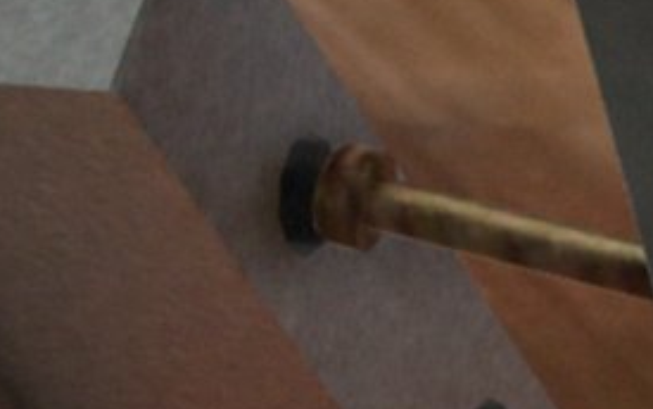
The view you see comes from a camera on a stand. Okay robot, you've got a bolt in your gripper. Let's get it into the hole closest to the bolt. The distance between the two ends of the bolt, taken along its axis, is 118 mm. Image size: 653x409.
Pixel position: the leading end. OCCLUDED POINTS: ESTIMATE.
(330, 190)
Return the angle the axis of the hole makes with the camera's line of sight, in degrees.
62
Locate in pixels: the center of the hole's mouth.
(308, 194)
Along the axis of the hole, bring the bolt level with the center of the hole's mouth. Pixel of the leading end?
(309, 188)
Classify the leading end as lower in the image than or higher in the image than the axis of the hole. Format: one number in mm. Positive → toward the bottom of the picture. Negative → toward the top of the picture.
0
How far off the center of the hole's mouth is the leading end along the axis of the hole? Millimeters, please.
2 mm
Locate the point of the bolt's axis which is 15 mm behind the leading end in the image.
(496, 233)
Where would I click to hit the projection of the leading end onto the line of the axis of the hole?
(329, 195)
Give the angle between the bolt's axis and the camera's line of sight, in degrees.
69
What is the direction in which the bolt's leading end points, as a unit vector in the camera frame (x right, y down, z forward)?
[-0.91, -0.23, 0.33]
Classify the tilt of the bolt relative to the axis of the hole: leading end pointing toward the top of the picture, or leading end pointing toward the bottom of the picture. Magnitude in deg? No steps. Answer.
9° up
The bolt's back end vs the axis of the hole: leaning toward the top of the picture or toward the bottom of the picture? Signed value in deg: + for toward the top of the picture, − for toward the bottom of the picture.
-9
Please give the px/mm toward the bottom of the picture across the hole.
12.1
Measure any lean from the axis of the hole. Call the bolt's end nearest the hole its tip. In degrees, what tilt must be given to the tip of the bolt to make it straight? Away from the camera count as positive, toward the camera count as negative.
+6°
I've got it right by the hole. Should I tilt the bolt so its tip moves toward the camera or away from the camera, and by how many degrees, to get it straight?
Tip away from the camera, 6°
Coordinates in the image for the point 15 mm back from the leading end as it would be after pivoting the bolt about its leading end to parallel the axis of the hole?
(492, 203)
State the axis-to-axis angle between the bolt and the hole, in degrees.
11
